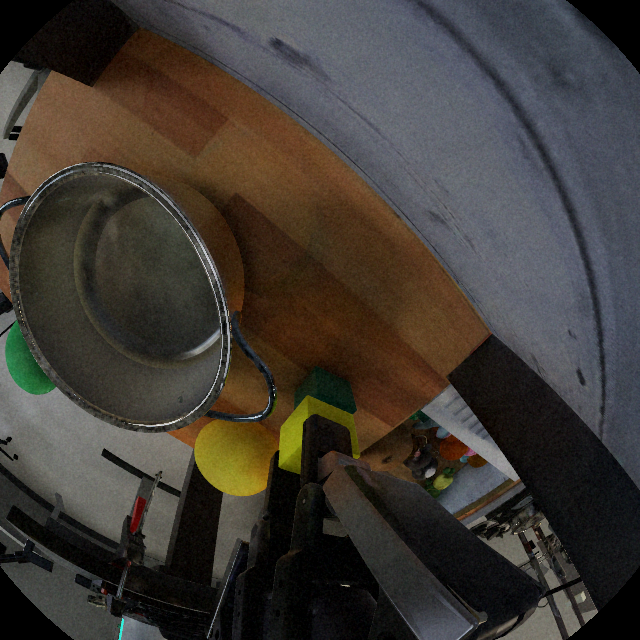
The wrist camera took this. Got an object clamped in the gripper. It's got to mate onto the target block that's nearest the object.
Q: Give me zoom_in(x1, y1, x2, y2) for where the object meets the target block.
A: zoom_in(260, 320, 400, 460)
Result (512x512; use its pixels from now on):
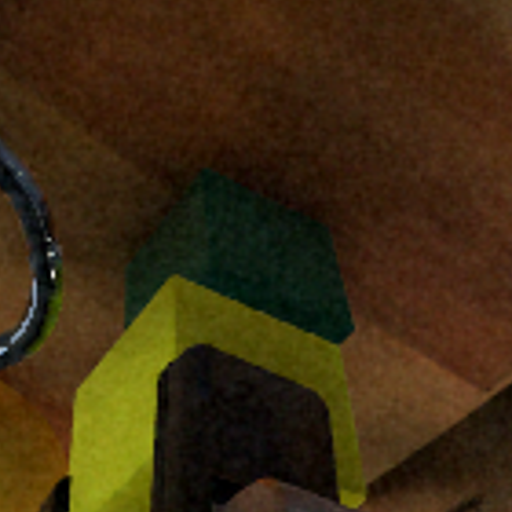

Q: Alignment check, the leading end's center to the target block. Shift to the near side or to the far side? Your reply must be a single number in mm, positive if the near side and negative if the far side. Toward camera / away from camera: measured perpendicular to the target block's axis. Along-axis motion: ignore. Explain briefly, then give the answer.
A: Leading end at x=205, y=369, target block at x=239, y=355
Gap along the axis ≈ 16.0 mm
Pushed straight on, it lands at x=200, y=298
Its miss has a component of 60.6 px to the near side
Scale that way ≈ 4.24 px/mm
Offset = 60.6 / 4.24 = 14.3 mm
Final answer: -14.3

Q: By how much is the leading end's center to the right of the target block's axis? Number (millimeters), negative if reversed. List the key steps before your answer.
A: Leading end at x=205, y=369, target block at x=239, y=355
Gap along the axis ≈ 16.0 mm
Pushed straight on, it lands at x=200, y=298
Its miss has a component of 33.5 px left
Scale that way ≈ 6.04 px/mm
Offset = 33.5 / 6.04 = 5.5 mm
Final answer: -5.5

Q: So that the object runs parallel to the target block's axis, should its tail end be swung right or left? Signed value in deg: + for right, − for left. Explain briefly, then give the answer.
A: Leading end at x=205, y=369
10 mm back along its center line: x=208, y=418
If it were straight, that would be at x=209, y=419
The difference has a component of 1.8 px left
At about 7.05 px/mm, that's 1.8 / 7.05 = 0.3 mm
Its tail end leans asin(0.3 / 10) = 2° that way, so its leading end points right
Final answer: 2

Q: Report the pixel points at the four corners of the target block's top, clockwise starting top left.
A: x=214, y=267, x=359, y=330, x=261, y=429, x=121, y=376

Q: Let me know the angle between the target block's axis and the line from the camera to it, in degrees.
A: 46 deg

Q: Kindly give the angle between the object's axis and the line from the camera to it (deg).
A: 46 deg

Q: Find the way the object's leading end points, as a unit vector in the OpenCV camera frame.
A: [-0.04, -0.43, 0.90]
